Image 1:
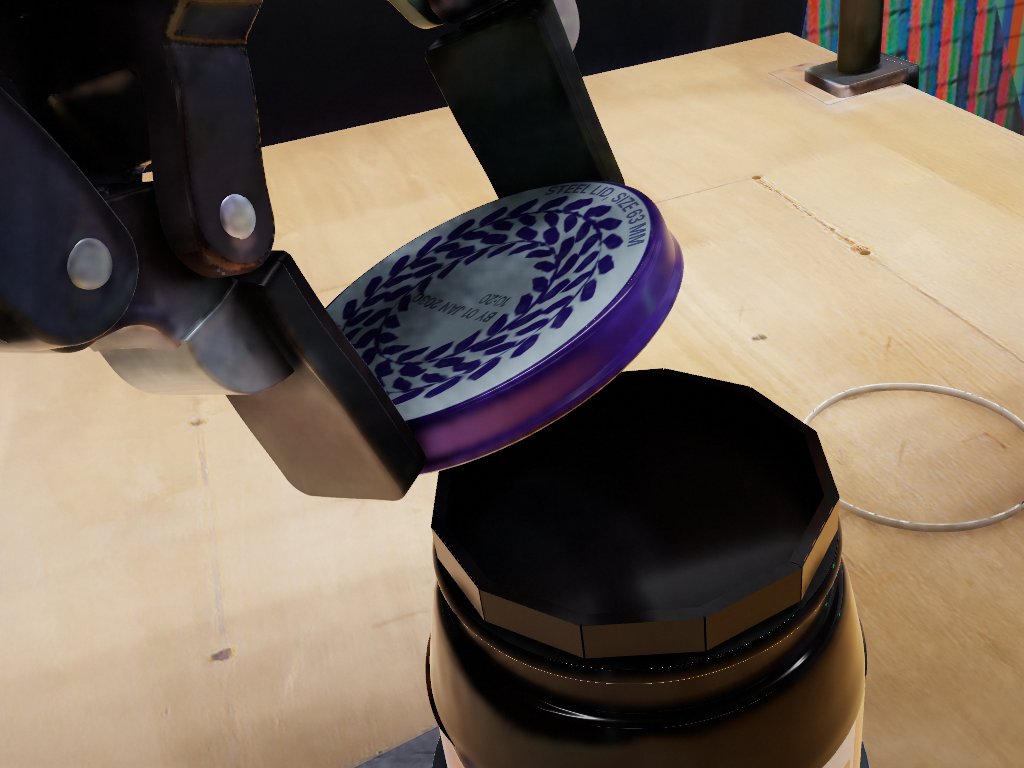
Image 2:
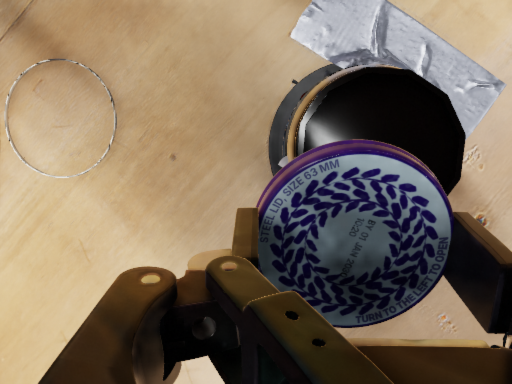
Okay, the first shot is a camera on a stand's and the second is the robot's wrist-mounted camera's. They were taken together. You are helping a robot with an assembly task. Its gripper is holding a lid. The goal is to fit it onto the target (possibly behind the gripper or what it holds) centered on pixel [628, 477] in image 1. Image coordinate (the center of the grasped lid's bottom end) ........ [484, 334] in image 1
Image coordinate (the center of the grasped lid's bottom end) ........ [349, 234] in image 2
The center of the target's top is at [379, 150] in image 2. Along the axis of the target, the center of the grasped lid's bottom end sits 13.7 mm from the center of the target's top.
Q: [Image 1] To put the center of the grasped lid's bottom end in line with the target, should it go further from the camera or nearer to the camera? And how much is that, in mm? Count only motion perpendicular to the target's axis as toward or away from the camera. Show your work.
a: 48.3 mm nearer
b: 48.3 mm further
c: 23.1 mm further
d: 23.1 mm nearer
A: Leading end at [484, 334], target at [628, 477]
Gap along the axis ≈ 13.7 mm
Pushed straight on, it lands at [495, 405]
Its miss has a component of 86.9 px further from the camera
Scale that way ≈ 3.77 px/mm
Offset = 86.9 / 3.77 = 23.1 mm
So: d
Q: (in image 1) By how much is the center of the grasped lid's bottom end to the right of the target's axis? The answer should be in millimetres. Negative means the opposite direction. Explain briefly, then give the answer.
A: Leading end at [484, 334], target at [628, 477]
Gap along the axis ≈ 13.7 mm
Pushed straight on, it lands at [495, 405]
Its miss has a component of 122.5 px to the left
Scale that way ≈ 6.36 px/mm
Offset = 122.5 / 6.36 = 19.3 mm
So: -19.3
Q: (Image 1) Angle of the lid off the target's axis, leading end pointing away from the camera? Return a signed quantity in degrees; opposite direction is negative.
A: -1
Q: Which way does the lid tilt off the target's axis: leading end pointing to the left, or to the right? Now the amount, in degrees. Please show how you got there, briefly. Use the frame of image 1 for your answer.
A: Leading end at [484, 334]
10 mm back along its center line: [456, 284]
If it were straight, that would be at [476, 279]
The difference has a component of 19.8 px to the left
At about 6.44 px/mm, that's 19.8 / 6.44 = 3.1 mm
Its tail end leans asin(3.1 / 10) = 18° that way, so its leading end points to the right
So: 18° right
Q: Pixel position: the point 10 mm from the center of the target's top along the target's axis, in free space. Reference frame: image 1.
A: [624, 422]
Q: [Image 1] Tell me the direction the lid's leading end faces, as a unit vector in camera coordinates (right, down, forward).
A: [0.42, 0.77, 0.49]
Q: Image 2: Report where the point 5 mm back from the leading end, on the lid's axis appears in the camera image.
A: [352, 241]
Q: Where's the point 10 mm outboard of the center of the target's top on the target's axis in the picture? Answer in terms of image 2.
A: [382, 151]
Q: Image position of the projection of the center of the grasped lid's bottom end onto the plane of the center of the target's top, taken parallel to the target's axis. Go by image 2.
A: [347, 227]
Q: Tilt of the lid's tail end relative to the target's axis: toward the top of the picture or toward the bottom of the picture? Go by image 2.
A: down
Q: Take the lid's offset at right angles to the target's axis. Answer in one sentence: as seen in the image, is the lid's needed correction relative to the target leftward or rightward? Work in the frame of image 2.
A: Its needed correction is rightward.
